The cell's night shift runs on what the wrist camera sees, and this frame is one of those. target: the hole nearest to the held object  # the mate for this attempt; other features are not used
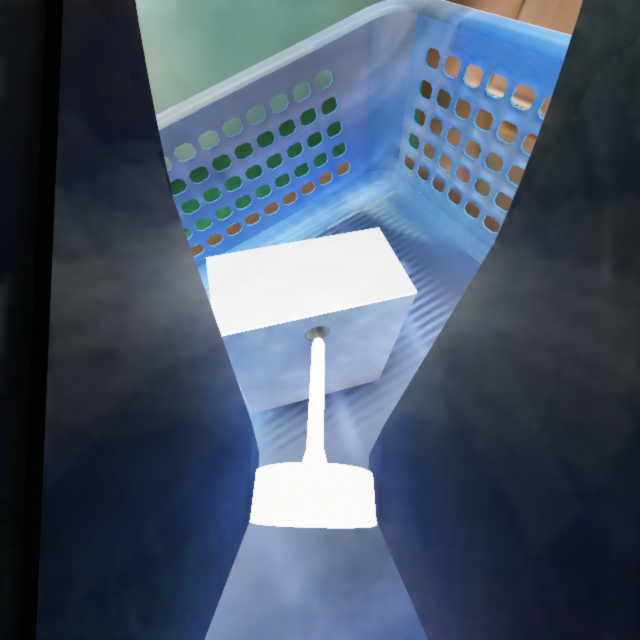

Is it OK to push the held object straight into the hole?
Not yet. Swing the held object's rear end 17° to the right and 4° further from the camera, pivoting on its leading end. Move the held object 3.5 mm nearer to the camera. Then push it straight in.
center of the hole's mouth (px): [317, 333]
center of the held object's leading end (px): [318, 340]
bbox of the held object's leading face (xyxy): [312, 336, 324, 343]
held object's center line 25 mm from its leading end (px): [316, 406]
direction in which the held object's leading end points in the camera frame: [0.02, -0.81, 0.58]
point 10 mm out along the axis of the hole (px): [325, 357]
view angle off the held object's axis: 58°
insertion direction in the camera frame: [-0.28, -0.79, 0.54]
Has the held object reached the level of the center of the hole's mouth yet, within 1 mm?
yes
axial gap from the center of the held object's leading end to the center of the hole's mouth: 0.7 mm
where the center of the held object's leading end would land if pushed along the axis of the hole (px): [317, 338]
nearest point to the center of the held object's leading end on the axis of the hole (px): [317, 335]
